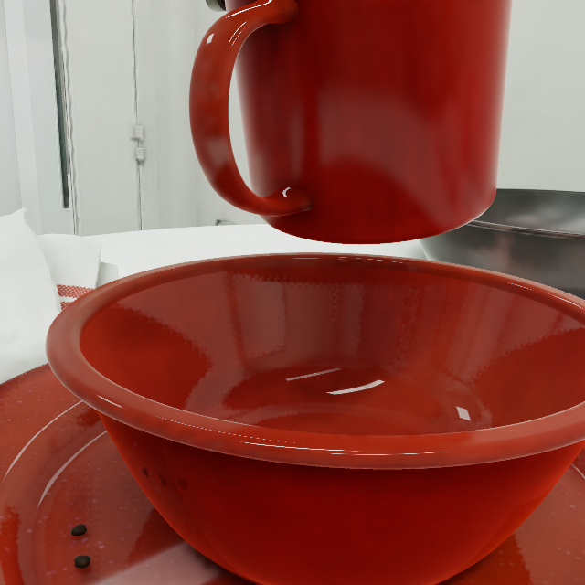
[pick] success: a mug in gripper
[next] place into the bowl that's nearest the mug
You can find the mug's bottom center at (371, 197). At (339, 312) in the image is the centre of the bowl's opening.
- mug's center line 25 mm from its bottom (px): (369, 123)
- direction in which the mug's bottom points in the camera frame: [0.09, 0.87, 0.48]
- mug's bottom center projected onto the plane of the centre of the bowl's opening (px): (366, 284)
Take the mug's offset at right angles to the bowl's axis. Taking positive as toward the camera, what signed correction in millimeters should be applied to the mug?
+34.2 mm
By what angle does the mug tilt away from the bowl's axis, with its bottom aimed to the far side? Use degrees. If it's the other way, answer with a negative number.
+13.8
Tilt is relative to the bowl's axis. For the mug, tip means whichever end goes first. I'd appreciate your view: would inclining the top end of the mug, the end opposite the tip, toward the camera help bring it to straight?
No
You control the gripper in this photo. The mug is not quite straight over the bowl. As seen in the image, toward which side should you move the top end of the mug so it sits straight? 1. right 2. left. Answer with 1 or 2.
1
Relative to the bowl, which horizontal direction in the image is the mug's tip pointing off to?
Right
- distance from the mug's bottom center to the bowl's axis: 35.1 mm
